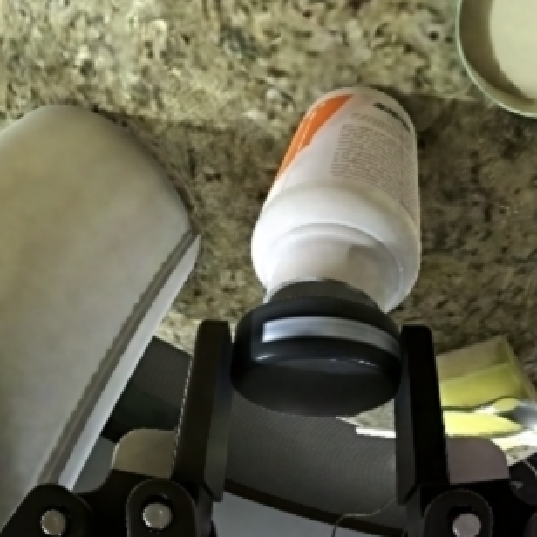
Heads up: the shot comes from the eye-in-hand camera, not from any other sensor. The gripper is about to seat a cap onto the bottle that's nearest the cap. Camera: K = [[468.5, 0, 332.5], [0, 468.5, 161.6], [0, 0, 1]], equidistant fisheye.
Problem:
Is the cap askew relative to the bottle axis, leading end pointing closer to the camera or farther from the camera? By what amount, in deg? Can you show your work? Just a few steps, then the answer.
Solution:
Leading end at (317, 339)
10 mm back along its center line: (316, 376)
If it were straight, that would be at (310, 372)
The difference has a component of 3.4 px farther from the camera
At about 2.31 px/mm, that's 3.4 / 2.31 = 1.5 mm
Its rear end leans asin(1.5 / 10) = 9° that way, so its leading end points closer to the camera
So: 9° closer
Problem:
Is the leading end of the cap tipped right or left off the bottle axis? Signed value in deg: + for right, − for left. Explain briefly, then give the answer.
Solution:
Leading end at (317, 339)
10 mm back along its center line: (316, 376)
If it were straight, that would be at (310, 372)
The difference has a component of 6.7 px right
At about 4.32 px/mm, that's 6.7 / 4.32 = 1.6 mm
Its rear end leans asin(1.6 / 10) = 9° that way, so its leading end points left
So: -9
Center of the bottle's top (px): (322, 321)
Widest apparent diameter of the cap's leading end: 164 px
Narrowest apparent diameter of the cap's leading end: 79 px
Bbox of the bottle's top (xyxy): [262, 277, 384, 357]
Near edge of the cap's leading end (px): (328, 294)
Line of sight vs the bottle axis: 50°
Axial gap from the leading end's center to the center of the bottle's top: 6.4 mm
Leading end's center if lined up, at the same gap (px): (318, 340)
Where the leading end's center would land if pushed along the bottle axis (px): (321, 320)
